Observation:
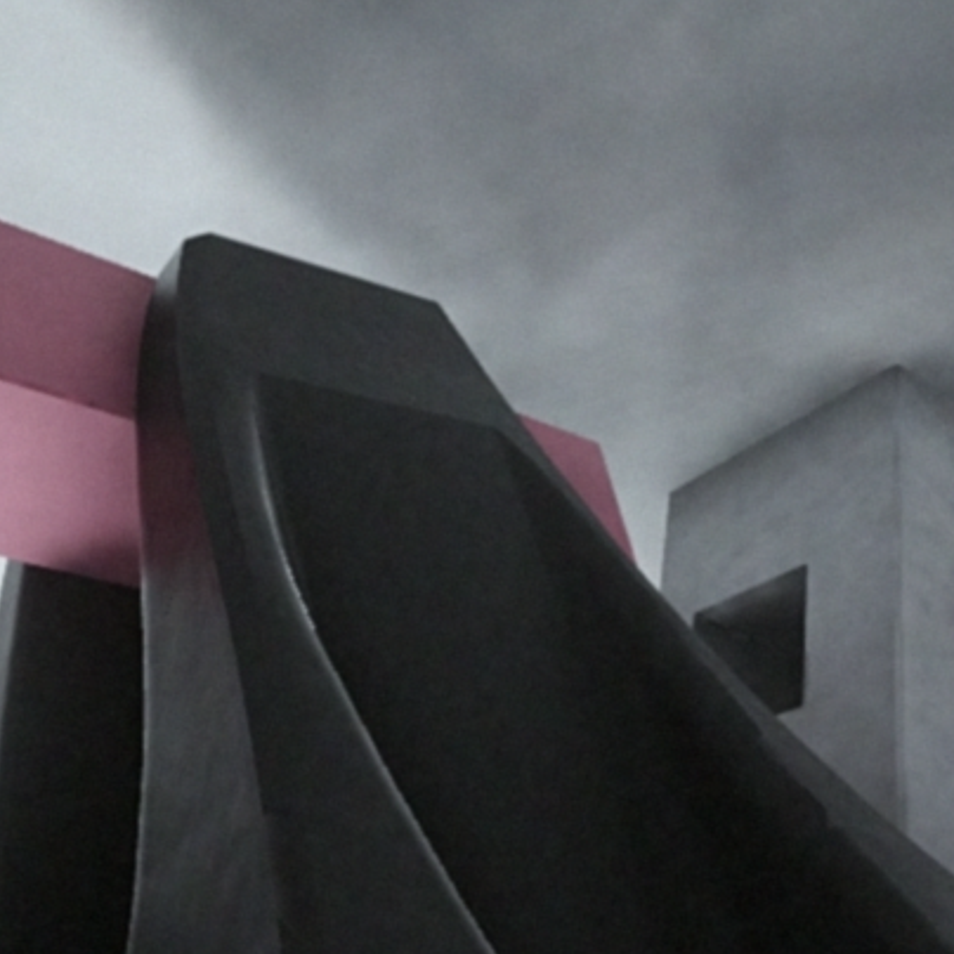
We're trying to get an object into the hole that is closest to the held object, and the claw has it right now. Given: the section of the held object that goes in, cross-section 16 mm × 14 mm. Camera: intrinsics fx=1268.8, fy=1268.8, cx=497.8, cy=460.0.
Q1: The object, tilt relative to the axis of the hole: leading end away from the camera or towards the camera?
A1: Away
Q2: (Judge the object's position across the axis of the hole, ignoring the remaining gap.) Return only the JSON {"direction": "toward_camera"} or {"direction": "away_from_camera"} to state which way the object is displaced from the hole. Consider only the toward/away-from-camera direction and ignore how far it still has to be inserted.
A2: {"direction": "toward_camera"}
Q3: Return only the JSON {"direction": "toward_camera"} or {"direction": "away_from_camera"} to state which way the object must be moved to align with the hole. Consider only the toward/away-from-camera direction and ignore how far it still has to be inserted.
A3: {"direction": "away_from_camera"}
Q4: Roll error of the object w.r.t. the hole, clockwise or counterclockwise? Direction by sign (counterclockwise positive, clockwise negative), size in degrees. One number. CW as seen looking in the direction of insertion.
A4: 18
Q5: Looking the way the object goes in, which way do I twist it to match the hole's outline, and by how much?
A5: Clockwise, 18°
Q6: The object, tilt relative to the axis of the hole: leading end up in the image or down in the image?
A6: Up
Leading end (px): (561, 560)
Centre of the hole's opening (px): (743, 656)
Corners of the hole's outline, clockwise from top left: (693, 613), (807, 562), (803, 706), (682, 746)
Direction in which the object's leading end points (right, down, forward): [0.80, 0.27, 0.54]
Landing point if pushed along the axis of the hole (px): (786, 663)
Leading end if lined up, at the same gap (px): (526, 557)
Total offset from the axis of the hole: 7 mm
